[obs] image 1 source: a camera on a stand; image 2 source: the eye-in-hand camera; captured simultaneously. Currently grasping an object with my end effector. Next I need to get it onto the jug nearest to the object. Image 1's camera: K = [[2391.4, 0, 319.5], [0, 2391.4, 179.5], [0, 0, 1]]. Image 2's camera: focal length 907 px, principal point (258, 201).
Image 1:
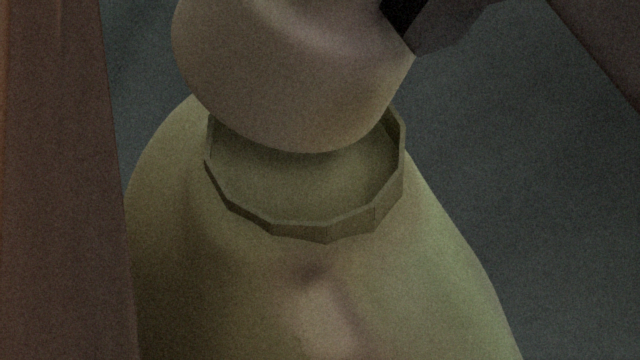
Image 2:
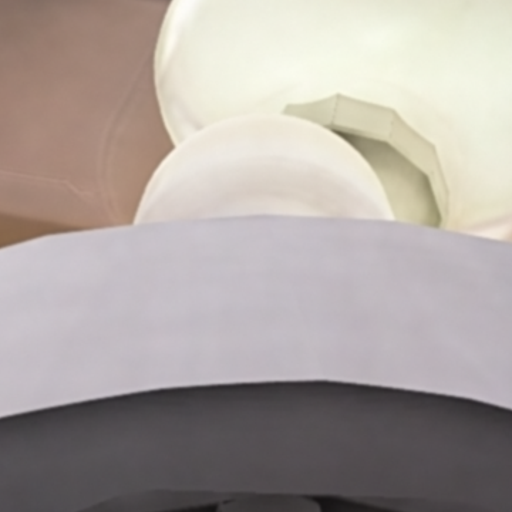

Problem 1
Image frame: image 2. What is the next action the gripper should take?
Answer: Tilt the object's tail end 6 degrees left and 21 degrees farther from the camera, pivoting on its leading end. Move the object 1.6 cm right. Then push it straight on.
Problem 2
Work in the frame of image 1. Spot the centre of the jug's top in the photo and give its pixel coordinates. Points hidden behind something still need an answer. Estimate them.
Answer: (305, 141)
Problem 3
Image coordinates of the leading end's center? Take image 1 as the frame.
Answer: (278, 61)
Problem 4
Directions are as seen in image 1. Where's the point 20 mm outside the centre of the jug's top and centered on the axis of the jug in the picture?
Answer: (305, 94)
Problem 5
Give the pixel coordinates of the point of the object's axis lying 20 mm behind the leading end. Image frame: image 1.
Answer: (307, 11)
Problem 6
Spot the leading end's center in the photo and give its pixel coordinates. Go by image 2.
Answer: (264, 237)
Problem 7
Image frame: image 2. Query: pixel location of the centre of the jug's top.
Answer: (338, 217)
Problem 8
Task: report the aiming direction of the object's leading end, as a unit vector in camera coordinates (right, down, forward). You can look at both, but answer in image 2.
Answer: [0.01, -0.27, 0.96]
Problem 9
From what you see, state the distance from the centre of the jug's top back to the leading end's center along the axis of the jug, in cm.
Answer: 1.5 cm
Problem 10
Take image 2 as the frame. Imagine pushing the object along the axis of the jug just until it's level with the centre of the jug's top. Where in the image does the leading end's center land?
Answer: (274, 201)
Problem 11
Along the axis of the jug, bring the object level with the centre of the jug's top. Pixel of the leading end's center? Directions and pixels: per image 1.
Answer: (279, 95)
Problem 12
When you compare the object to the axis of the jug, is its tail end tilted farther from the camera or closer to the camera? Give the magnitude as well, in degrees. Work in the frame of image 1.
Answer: farther, 3 degrees
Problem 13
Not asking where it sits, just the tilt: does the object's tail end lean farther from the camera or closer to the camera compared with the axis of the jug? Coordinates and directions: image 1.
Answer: farther
